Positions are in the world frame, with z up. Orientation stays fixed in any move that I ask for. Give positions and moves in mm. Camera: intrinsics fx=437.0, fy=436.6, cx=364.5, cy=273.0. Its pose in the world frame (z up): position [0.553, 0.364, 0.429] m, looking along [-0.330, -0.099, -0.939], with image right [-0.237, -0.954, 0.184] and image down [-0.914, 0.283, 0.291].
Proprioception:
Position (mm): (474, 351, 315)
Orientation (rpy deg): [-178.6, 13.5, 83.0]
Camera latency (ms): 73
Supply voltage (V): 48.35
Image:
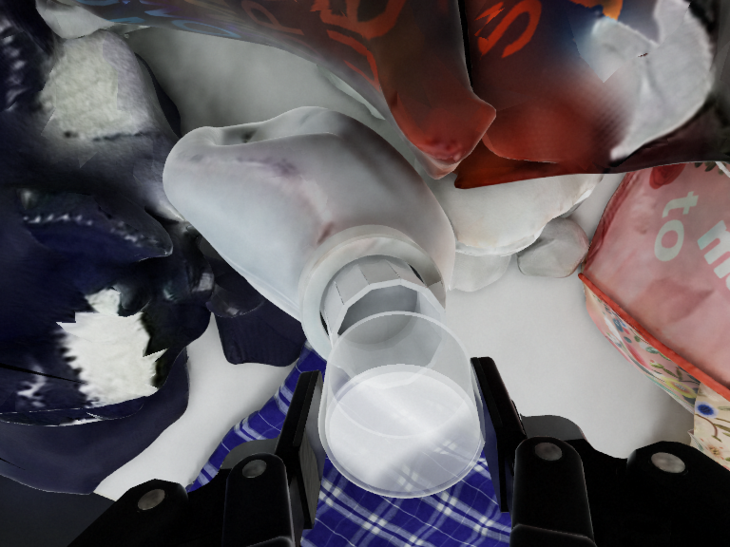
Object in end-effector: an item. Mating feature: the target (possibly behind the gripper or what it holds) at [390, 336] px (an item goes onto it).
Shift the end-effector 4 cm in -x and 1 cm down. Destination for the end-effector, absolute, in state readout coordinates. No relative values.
(434, 351, 305)
